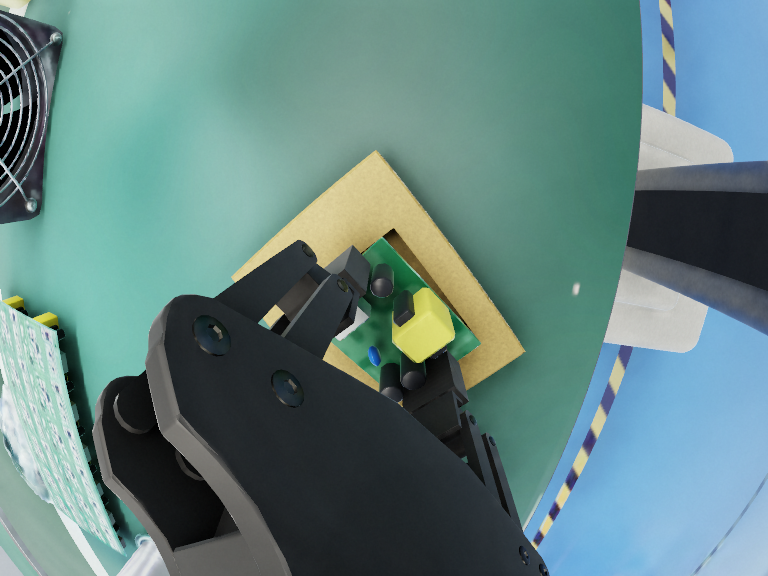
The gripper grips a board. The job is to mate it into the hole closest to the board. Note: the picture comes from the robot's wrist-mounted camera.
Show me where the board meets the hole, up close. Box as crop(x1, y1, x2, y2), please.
crop(270, 180, 550, 460)
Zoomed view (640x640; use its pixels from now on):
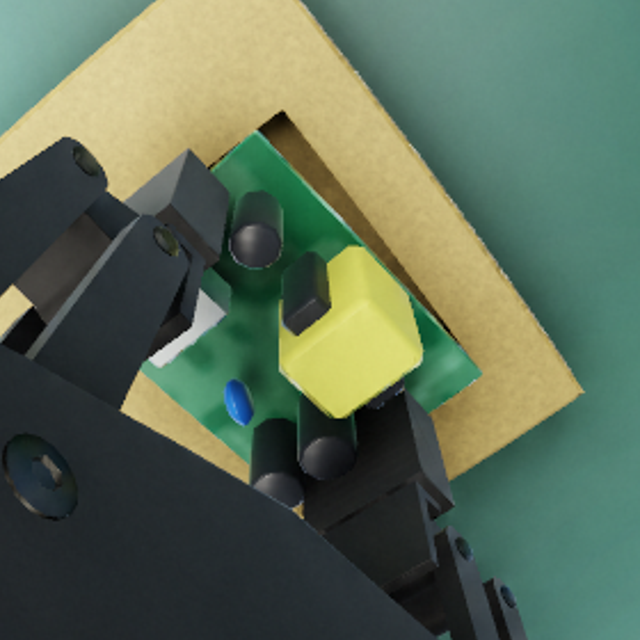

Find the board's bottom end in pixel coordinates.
[278, 337]

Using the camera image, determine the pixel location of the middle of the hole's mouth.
[285, 317]

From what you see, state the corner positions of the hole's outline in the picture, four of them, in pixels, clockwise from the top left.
[91, 259], [282, 108], [481, 372], [287, 496]

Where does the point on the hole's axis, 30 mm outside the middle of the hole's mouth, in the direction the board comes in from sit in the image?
[262, 399]

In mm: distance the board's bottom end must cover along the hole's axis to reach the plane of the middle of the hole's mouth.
7.5 mm

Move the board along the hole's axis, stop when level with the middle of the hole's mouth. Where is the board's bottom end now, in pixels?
[283, 320]

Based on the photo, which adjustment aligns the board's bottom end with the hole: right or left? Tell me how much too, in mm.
right, 0.2 mm

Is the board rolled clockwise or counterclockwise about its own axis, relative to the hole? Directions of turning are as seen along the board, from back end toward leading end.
counterclockwise

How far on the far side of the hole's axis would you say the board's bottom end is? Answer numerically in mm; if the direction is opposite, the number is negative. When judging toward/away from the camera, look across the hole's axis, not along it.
0.5

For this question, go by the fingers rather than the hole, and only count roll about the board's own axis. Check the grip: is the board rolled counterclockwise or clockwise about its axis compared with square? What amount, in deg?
counterclockwise, 3 degrees

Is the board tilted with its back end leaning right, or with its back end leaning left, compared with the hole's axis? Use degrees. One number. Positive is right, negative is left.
8

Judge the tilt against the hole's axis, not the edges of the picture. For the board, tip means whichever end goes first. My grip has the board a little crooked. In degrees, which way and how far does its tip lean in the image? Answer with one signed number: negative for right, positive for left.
8°

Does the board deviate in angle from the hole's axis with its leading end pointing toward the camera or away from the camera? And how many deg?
toward, 9 degrees

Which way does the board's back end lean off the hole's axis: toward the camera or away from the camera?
away

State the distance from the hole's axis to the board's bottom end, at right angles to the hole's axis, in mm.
0.5 mm
